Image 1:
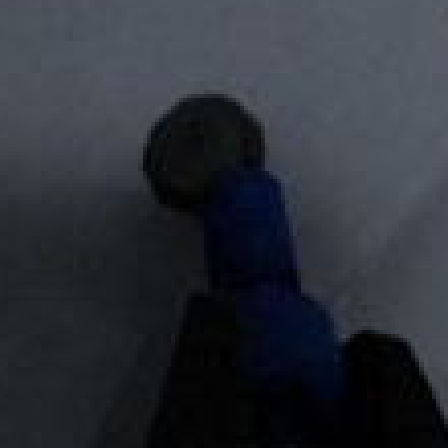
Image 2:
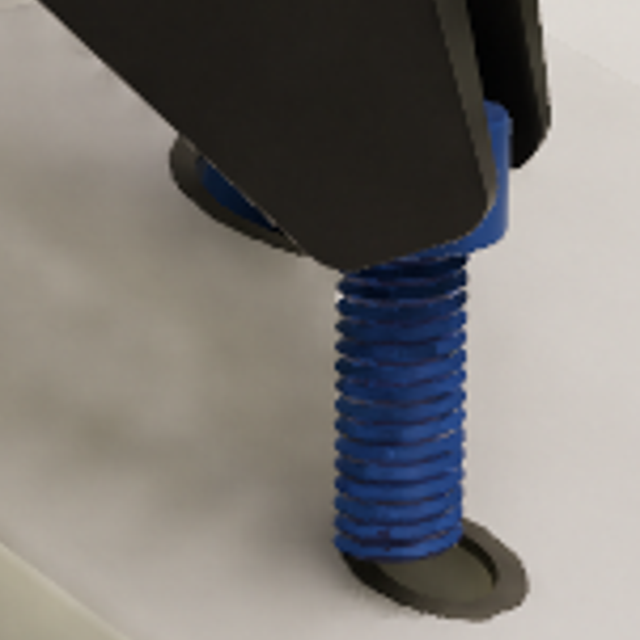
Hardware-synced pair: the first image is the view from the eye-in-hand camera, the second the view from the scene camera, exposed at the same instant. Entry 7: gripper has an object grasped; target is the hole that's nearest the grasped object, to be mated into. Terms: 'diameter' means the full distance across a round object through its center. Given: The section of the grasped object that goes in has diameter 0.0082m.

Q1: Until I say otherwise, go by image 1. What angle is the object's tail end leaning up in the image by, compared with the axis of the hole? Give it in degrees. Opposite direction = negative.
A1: -15

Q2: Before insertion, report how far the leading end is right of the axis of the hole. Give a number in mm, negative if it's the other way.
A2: 2.7

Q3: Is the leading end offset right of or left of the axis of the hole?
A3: Right

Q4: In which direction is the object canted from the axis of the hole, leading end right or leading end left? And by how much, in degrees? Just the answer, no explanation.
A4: Right, 14°

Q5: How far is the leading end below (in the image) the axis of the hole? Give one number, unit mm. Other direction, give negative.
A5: 3.6

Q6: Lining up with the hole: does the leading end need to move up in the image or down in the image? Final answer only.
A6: Up
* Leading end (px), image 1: [240, 195]
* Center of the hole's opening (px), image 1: [204, 156]
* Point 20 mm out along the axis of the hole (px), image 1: [278, 238]
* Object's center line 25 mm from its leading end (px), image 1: [268, 378]
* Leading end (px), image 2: [398, 541]
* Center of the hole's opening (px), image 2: [433, 559]
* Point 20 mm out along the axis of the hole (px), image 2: [533, 299]
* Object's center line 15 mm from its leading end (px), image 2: [401, 312]
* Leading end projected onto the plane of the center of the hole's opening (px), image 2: [385, 574]
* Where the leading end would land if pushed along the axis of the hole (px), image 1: [231, 186]

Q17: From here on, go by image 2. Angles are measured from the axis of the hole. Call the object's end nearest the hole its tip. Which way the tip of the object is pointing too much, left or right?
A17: It points too much to the right.
